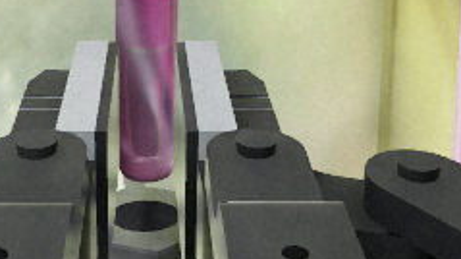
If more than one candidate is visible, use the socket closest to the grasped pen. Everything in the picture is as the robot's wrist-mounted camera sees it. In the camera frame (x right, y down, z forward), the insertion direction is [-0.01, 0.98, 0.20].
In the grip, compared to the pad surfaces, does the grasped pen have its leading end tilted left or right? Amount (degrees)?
0°
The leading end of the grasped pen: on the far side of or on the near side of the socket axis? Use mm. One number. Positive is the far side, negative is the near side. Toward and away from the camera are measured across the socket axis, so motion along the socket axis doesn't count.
1.9
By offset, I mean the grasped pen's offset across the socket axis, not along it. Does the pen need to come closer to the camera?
Yes.
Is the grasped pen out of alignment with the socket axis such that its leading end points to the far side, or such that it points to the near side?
far side
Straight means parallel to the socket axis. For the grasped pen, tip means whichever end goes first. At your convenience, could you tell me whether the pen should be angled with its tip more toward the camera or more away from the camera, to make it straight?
Toward
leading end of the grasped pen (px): (146, 172)
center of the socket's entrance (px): (145, 215)
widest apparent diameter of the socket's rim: 71 px
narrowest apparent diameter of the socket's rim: 31 px
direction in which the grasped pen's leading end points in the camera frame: [-0.02, 0.95, 0.32]
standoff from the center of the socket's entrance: 6.9 mm
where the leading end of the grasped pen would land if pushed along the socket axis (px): (146, 210)
